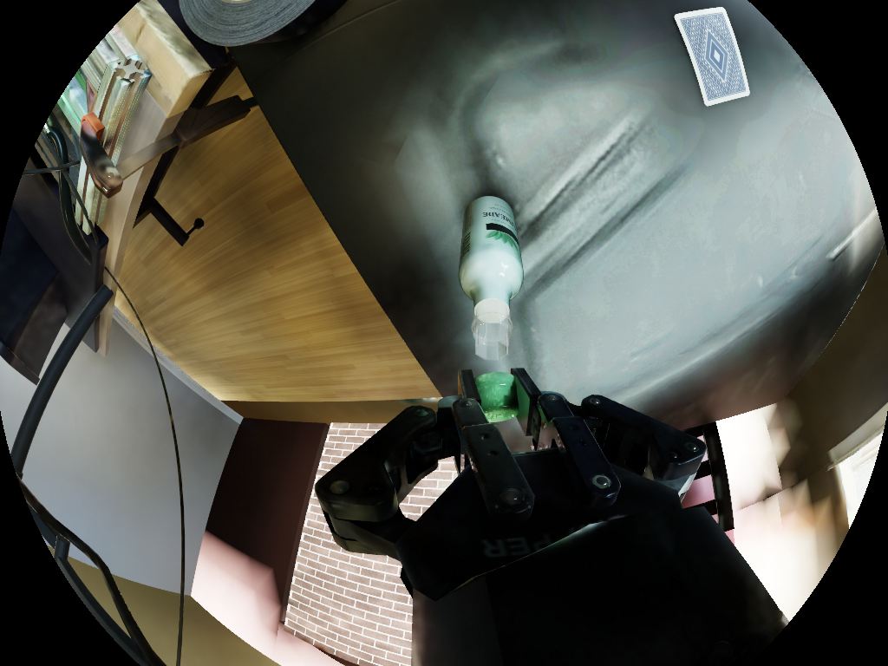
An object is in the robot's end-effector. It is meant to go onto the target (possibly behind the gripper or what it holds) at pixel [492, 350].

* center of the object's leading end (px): (492, 381)
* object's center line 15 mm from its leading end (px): (495, 407)
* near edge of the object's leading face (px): (492, 372)
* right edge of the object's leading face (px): (515, 378)
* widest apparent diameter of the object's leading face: 47 px
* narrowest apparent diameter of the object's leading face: 17 px
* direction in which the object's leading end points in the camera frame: [-0.06, -0.85, 0.53]
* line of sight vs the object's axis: 67.9°
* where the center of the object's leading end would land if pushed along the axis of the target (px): (492, 349)

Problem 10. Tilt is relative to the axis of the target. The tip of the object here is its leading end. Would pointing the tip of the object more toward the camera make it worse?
Yes

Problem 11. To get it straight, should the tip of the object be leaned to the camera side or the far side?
Lean it 9.2° to the far side.

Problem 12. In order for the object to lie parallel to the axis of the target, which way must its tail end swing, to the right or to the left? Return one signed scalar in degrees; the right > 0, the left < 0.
-7.6

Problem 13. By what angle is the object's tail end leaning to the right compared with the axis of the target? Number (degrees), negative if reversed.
7.6

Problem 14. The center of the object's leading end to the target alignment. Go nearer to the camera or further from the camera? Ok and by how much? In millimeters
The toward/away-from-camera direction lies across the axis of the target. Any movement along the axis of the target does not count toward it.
further, 0.4 mm
